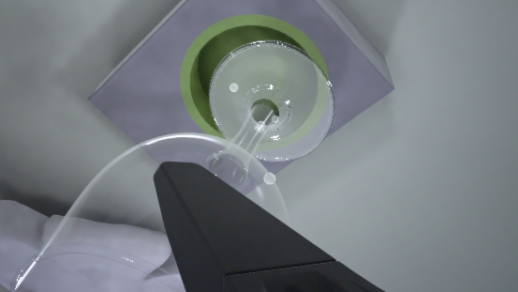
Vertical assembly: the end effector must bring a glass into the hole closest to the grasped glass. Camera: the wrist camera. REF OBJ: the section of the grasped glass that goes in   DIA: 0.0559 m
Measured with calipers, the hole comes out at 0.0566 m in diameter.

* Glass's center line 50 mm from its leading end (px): x=239, y=153
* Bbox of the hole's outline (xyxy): [190, 25, 318, 143]
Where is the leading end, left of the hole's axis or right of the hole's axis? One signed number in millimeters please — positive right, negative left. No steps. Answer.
9.0
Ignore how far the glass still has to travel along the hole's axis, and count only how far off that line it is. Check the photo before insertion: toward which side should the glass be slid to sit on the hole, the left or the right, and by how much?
The left, 9.0 mm
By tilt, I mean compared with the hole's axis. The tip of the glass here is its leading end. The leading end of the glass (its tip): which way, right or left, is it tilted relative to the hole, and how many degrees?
Right, 9°
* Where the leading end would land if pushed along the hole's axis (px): x=271, y=97
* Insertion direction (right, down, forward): [0.16, -0.47, 0.87]
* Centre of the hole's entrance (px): x=252, y=87
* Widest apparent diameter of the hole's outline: 129 px
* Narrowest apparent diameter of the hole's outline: 117 px
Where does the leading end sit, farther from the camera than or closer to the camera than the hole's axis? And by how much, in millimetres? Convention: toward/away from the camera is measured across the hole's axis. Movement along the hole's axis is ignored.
Farther, 2.8 mm
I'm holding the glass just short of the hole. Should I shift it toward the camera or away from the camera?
I should shift it toward the camera.
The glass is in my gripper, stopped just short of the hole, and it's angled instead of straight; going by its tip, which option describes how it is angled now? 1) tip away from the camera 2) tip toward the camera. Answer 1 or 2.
1
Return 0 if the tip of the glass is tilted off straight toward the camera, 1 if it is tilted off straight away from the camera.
1
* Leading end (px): x=270, y=102
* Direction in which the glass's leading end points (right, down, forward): [0.31, -0.38, 0.87]
